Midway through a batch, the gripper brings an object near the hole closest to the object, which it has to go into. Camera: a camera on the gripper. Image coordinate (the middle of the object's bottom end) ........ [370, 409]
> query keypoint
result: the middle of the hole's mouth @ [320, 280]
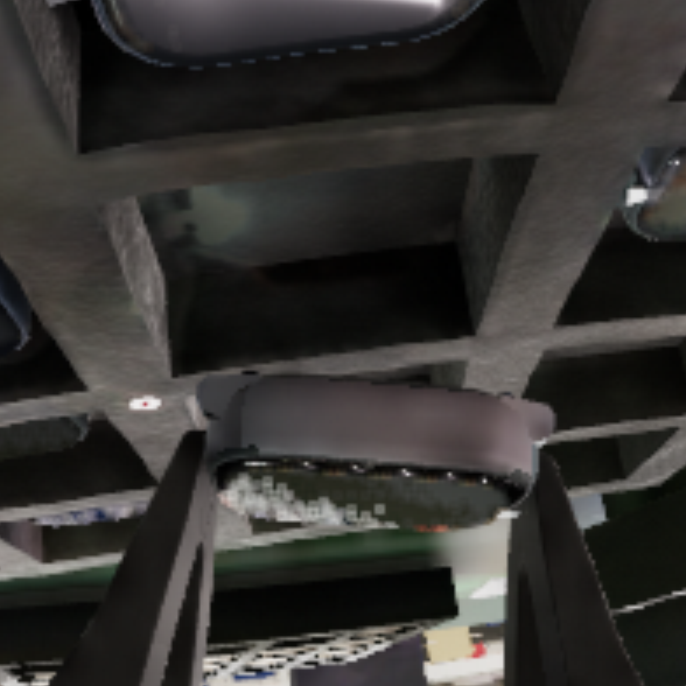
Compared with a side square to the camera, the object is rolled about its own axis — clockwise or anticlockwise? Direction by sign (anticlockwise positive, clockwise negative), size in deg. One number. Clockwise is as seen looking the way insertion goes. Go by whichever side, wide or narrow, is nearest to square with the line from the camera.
-5
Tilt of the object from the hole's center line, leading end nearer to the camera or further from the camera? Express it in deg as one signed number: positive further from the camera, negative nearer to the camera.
0
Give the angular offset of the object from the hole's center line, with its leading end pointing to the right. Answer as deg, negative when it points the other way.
+12
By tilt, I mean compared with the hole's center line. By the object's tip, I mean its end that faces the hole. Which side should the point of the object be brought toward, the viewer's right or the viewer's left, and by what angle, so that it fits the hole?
The viewer's left, 12°
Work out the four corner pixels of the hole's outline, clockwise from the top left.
[91, 201], [540, 151], [475, 337], [169, 377]
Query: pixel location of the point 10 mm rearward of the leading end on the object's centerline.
[366, 475]
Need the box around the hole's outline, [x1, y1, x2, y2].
[91, 151, 540, 377]
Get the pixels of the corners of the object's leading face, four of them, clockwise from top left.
[234, 357], [527, 383], [475, 450], [242, 431]
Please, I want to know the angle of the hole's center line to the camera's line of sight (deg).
62°
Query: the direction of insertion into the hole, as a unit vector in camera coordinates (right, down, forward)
[-0.16, -0.95, 0.27]
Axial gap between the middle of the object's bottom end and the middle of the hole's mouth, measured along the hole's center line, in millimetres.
22 mm
